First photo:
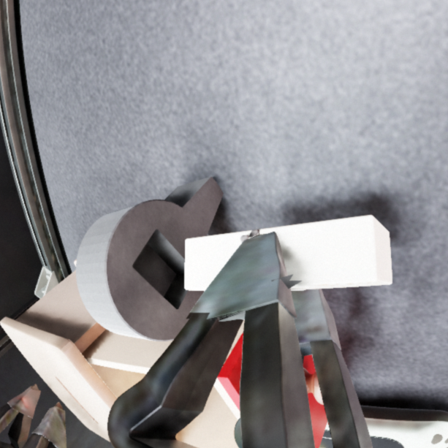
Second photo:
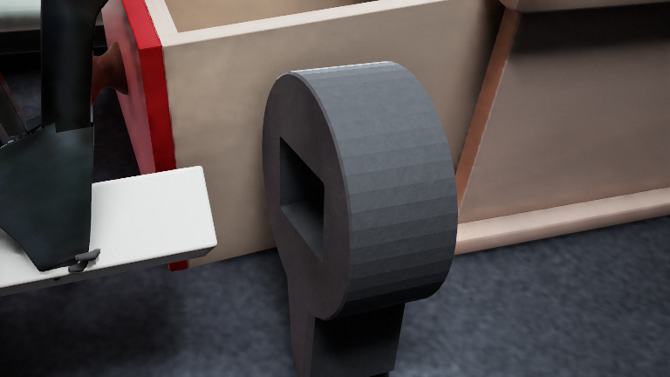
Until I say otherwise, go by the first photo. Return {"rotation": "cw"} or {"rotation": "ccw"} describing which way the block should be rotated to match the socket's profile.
{"rotation": "cw"}
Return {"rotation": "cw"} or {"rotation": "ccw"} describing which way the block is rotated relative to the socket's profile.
{"rotation": "ccw"}
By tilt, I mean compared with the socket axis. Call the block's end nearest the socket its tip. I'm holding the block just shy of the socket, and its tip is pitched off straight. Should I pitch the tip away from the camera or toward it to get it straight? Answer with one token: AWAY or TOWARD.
AWAY
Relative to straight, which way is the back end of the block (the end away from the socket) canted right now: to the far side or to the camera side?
Far side
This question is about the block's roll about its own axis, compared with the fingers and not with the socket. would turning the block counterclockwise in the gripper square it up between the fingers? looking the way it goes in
no
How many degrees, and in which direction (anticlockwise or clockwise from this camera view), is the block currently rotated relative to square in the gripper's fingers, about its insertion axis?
19°, anticlockwise
